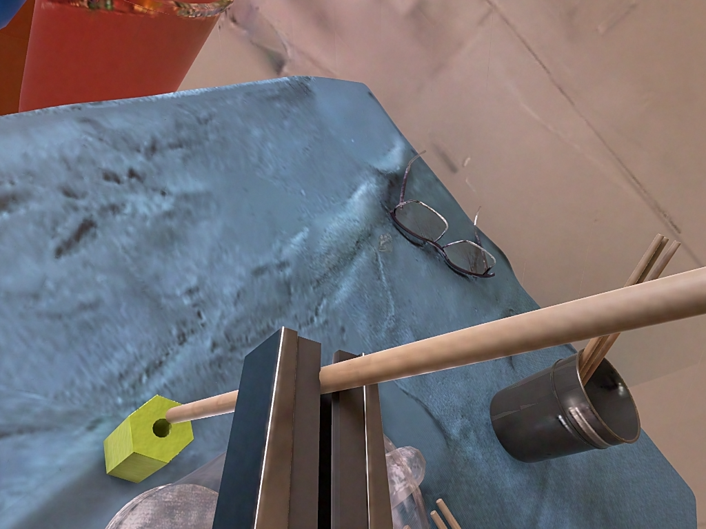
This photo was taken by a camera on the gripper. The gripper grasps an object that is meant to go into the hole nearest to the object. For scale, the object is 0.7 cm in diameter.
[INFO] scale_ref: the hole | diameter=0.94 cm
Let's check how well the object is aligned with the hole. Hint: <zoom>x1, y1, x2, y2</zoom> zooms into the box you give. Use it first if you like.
<zoom>120, 380, 220, 480</zoom>
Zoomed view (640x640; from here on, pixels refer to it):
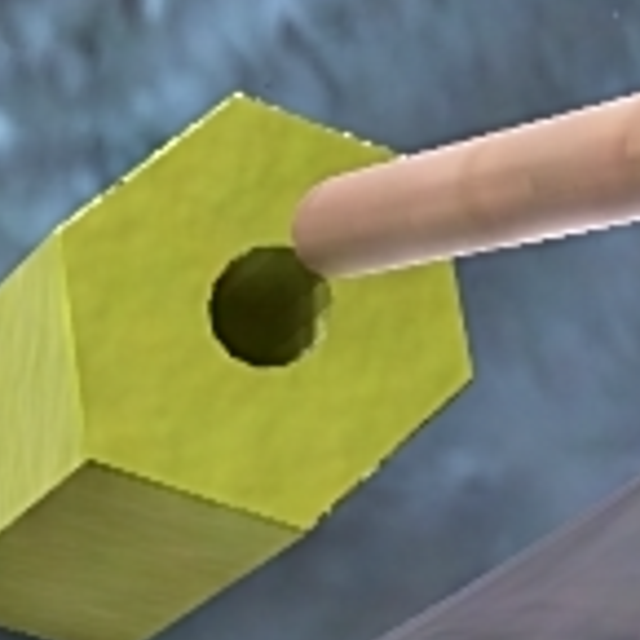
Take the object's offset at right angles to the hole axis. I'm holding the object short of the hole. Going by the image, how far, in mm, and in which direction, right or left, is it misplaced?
3.2 mm, left
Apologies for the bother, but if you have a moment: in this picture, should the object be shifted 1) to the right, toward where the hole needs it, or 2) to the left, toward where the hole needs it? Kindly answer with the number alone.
1
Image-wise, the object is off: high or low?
Low
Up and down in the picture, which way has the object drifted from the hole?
Down
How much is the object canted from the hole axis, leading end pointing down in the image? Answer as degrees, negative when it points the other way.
-12
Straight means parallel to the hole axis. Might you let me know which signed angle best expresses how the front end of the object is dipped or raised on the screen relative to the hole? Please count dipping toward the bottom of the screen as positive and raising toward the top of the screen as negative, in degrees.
-12°
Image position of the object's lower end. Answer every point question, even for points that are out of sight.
[338, 227]
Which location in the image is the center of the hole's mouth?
[271, 306]
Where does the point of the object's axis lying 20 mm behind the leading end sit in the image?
[433, 205]
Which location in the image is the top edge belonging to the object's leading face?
[353, 177]
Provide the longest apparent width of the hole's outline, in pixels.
127
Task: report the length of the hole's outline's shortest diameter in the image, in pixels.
120
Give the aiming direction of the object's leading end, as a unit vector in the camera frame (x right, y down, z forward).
[-0.59, 0.31, 0.75]
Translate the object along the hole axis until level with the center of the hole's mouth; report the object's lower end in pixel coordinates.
[223, 324]
